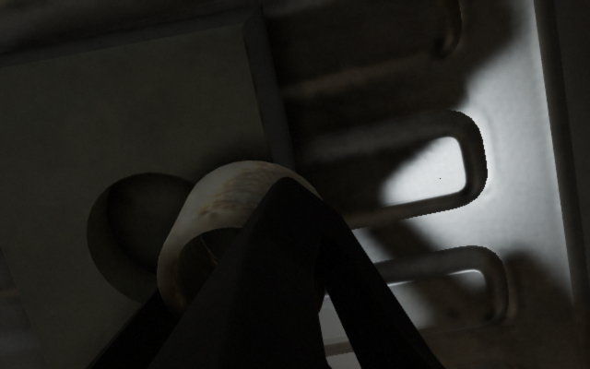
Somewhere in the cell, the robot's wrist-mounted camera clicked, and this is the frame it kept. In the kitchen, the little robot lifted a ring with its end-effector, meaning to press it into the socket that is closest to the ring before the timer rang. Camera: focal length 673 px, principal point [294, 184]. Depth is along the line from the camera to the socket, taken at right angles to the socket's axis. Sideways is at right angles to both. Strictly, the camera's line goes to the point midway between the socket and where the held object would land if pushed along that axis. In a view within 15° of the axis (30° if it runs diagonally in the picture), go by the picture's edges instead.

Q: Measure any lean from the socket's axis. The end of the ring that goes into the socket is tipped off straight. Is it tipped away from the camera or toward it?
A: toward

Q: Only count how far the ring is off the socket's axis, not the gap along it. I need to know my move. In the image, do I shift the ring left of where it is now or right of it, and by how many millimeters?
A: Left of it, 16 mm

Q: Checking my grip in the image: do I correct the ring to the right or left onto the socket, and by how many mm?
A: Left, 16 mm

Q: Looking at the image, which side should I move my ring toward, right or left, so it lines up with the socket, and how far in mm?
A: Left, 16 mm

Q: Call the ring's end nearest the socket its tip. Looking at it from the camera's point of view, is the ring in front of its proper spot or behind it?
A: front

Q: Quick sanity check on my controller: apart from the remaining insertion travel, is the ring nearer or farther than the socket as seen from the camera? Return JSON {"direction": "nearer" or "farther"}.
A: {"direction": "nearer"}
